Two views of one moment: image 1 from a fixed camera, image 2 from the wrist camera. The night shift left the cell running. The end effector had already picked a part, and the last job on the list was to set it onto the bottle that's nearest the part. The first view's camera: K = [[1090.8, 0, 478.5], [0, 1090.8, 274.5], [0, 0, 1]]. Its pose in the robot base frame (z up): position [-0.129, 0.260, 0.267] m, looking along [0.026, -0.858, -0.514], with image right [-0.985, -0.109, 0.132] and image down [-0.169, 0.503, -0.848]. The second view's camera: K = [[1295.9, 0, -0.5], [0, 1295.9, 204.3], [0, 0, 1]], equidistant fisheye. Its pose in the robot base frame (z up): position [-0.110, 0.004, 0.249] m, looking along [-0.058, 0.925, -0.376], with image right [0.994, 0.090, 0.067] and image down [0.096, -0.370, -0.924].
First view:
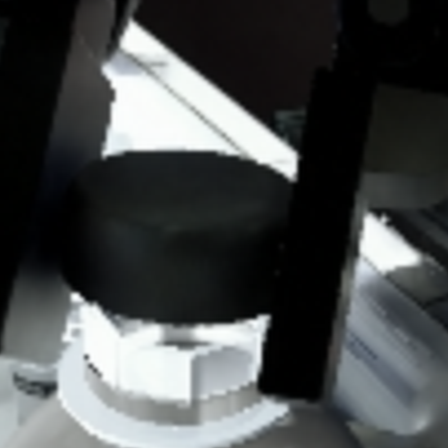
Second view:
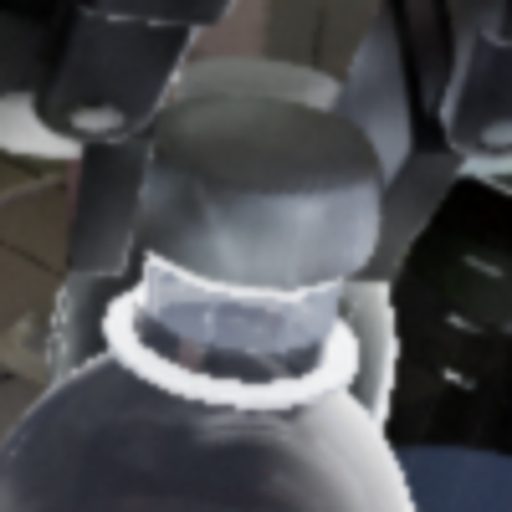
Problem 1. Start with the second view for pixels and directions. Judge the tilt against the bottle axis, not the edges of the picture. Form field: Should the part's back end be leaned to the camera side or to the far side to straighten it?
The back end should be leaned 6° to the far side.
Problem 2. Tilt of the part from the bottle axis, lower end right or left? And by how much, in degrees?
0 degrees
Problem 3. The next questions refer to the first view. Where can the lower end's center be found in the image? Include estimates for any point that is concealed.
(186, 270)
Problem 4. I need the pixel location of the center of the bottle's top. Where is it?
(184, 299)
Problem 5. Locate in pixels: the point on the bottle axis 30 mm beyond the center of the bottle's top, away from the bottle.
(183, 78)
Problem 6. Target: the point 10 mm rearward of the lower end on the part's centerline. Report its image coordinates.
(190, 197)
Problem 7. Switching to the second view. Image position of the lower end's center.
(250, 226)
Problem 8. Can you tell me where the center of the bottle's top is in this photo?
(245, 254)
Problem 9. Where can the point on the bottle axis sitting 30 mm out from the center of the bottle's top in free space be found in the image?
(279, 11)
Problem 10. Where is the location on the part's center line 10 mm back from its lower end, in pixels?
(260, 149)
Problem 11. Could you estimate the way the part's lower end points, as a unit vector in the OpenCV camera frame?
[-0.04, 0.88, 0.46]
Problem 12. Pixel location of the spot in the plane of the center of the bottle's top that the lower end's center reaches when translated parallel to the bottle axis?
(245, 256)
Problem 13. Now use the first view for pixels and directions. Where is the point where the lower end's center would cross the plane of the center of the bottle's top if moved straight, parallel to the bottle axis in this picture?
(186, 296)
